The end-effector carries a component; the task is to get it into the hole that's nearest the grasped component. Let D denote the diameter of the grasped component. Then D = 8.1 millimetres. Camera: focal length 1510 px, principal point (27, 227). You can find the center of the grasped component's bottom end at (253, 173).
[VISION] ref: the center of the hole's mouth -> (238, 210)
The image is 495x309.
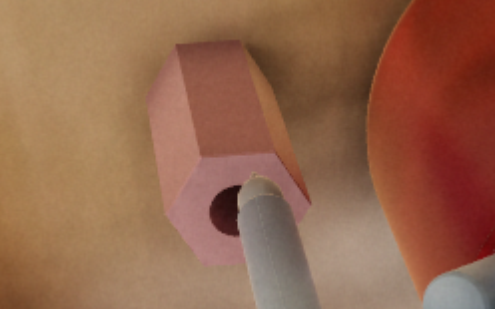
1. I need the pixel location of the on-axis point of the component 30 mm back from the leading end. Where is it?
(280, 277)

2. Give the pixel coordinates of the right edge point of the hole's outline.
(267, 203)

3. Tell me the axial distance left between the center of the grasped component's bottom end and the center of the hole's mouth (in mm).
3.7 mm

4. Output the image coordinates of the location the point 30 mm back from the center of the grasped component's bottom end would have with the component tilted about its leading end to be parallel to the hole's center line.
(282, 276)

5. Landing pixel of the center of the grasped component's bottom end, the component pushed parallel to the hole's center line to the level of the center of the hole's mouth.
(250, 161)

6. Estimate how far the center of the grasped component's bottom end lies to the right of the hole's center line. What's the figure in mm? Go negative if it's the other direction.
3.7

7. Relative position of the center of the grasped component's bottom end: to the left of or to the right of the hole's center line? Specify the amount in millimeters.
right, 3.7 mm

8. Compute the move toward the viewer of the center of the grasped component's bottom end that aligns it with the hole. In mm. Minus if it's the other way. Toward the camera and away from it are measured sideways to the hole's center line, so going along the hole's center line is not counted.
-7.9

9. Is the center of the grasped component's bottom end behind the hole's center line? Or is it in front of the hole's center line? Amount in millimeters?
in front, 7.9 mm

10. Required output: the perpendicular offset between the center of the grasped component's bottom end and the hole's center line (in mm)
8.7 mm
